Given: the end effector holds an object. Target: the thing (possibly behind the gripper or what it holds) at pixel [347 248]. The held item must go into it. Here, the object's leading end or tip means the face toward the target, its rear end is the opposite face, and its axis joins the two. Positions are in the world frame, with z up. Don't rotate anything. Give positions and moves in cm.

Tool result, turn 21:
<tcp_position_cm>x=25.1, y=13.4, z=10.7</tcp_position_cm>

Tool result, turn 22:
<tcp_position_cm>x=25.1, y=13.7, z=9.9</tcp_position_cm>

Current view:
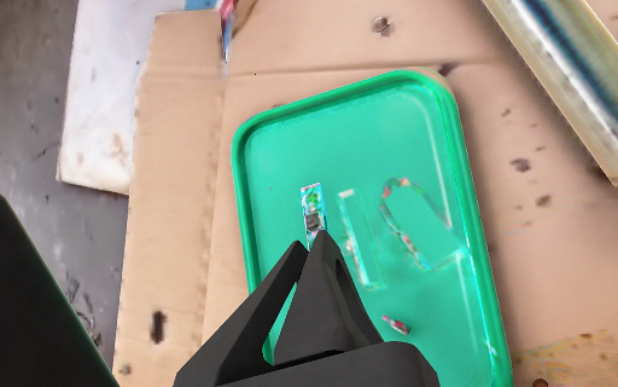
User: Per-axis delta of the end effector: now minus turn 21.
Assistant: x=0.0, y=0.3, z=-0.8
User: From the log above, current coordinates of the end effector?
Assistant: x=25.1, y=13.7, z=9.9
